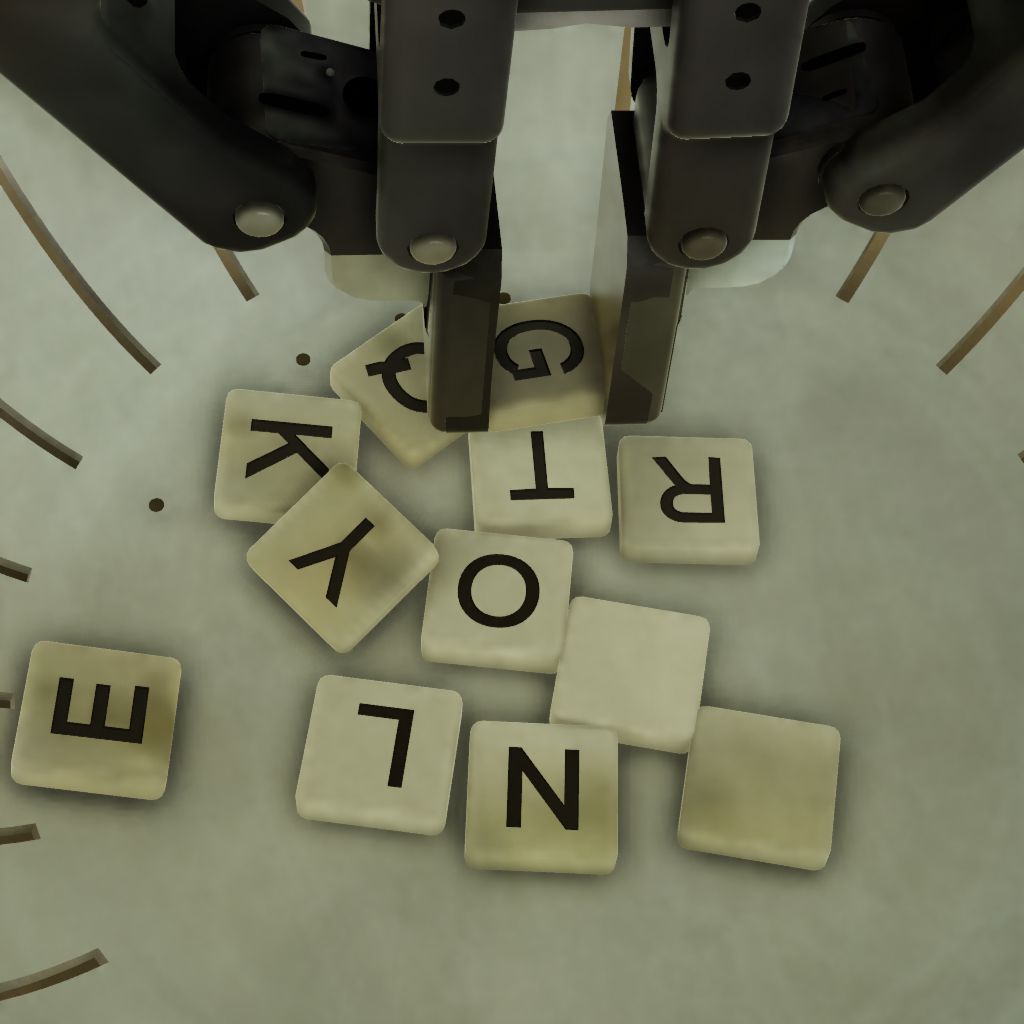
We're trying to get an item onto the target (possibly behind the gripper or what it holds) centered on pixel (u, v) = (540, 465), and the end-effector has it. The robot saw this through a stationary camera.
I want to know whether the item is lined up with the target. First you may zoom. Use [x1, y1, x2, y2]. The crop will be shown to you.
[340, 250, 700, 610]
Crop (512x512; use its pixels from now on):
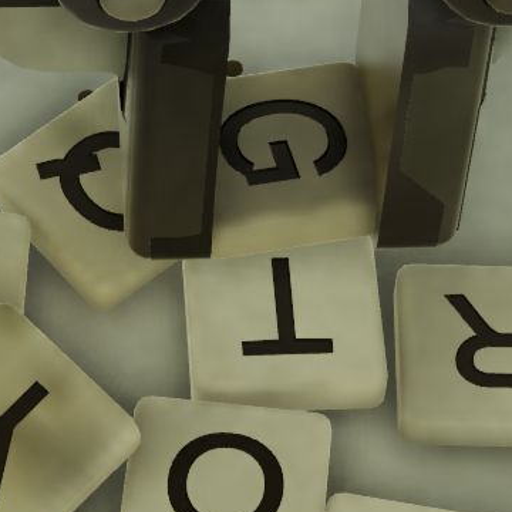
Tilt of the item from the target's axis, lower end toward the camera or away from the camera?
toward
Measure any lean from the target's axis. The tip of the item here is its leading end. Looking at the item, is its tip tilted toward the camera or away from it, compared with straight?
toward
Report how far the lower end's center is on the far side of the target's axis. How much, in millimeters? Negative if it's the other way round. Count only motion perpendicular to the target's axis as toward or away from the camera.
0
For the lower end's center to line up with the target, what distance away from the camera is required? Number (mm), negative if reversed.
0
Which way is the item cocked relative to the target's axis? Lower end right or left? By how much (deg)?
right, 1 degree
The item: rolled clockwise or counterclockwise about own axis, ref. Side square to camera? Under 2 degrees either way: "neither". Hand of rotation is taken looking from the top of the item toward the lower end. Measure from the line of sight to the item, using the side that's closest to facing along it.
counterclockwise
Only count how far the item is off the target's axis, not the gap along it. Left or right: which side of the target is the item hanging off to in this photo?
left
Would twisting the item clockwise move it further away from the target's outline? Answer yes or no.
No
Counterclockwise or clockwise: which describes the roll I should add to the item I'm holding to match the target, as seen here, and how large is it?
Clockwise, 10°.
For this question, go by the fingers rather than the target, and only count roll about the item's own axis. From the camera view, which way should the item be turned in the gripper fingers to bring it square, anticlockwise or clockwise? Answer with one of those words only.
clockwise
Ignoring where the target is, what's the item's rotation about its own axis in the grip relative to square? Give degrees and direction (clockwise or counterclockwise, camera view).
10° counterclockwise
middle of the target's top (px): (284, 305)
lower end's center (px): (281, 175)
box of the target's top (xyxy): [182, 224, 391, 390]
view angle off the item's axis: 45 degrees
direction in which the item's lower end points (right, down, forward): [-0.04, 0.66, 0.75]
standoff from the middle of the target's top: 20 mm
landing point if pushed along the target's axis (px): (269, 301)
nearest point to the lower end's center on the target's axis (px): (297, 180)
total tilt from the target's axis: 8 degrees
